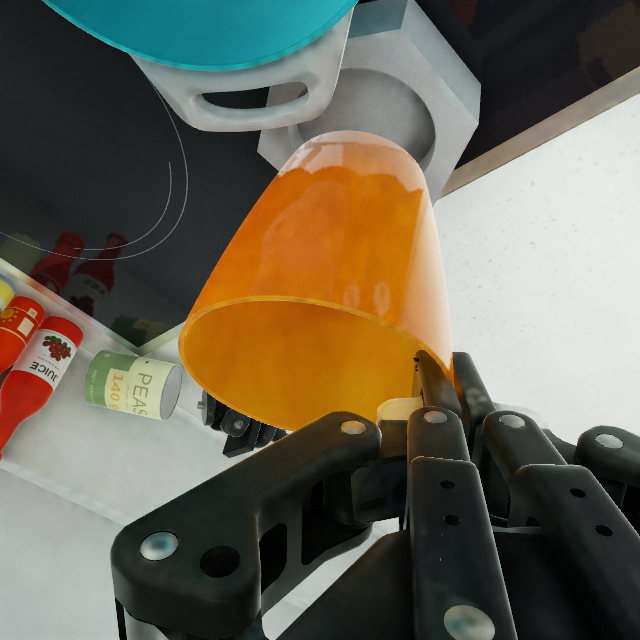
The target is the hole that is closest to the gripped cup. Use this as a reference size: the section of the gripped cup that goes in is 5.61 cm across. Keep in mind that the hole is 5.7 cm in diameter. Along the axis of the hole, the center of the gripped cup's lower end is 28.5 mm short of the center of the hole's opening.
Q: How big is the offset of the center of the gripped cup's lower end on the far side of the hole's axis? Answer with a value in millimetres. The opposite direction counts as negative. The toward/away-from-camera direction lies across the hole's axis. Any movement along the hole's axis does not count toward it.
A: 0.1

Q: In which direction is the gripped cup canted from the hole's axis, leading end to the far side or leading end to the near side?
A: near side

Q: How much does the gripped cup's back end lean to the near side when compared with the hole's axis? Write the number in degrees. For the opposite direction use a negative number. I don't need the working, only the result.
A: -4
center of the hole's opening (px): [360, 139]
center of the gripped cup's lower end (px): [355, 188]
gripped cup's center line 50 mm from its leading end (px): [329, 299]
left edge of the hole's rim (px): [288, 120]
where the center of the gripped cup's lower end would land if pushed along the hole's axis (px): [367, 141]
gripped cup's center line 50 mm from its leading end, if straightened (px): [328, 291]
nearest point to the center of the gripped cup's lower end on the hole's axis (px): [347, 185]
